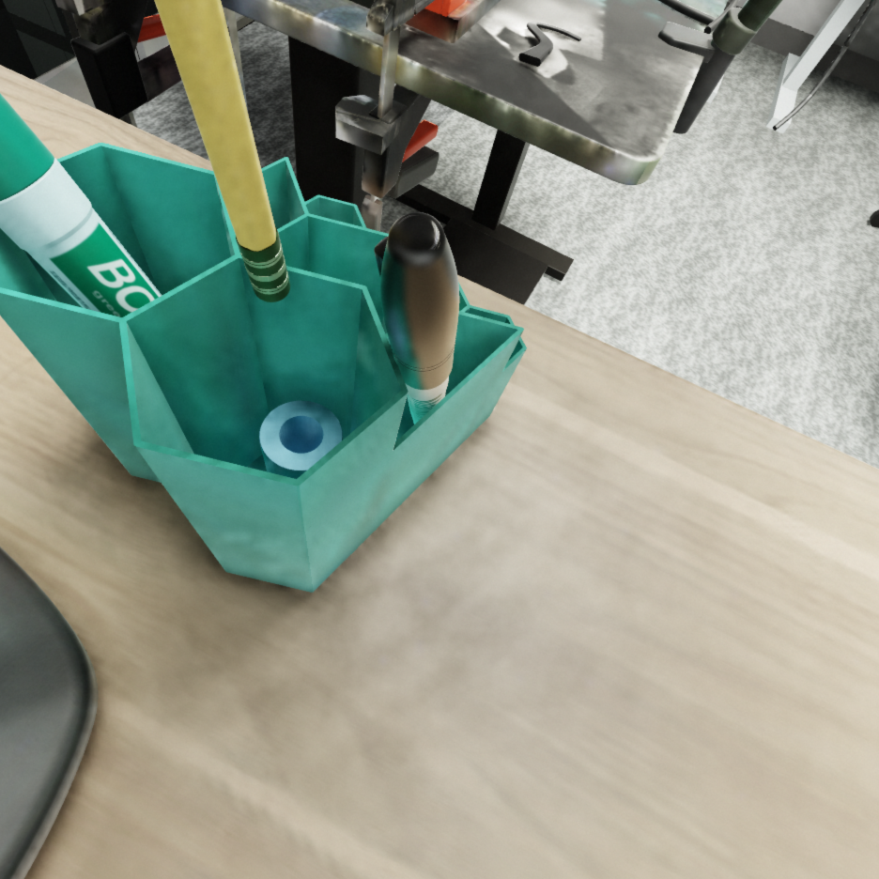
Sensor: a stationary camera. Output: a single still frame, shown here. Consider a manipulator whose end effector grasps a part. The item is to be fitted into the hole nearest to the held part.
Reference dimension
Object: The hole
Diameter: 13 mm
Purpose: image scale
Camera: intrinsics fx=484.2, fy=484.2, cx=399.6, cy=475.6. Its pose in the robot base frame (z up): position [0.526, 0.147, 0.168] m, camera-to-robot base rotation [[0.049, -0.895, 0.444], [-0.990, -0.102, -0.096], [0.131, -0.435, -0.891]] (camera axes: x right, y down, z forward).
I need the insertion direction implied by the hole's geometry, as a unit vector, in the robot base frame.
[0.00, 0.00, -1.00]
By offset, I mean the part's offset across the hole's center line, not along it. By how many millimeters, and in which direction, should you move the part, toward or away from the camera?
7.4 mm toward the camera
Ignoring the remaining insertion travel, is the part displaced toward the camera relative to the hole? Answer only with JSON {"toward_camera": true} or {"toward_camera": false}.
{"toward_camera": false}
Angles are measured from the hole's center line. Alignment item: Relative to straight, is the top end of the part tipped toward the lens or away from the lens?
The top end is tipped 7.9° toward the lens.
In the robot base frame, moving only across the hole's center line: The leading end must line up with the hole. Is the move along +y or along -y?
-y
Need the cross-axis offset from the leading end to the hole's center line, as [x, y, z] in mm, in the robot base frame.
[-6.5, -4.6, 0.0]
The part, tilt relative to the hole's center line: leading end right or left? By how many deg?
right, 5.8°
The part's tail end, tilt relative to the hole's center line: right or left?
left
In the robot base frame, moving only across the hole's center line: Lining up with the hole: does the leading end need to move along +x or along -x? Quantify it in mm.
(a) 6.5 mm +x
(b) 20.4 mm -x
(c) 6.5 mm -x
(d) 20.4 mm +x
c
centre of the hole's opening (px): [301, 434]
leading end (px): [272, 287]
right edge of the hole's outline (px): [323, 432]
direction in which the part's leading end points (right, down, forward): [-0.06, 0.29, 0.95]
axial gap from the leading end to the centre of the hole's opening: 49.2 mm
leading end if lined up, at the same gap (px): [289, 313]
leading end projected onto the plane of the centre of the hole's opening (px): [289, 414]
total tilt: 9.8°
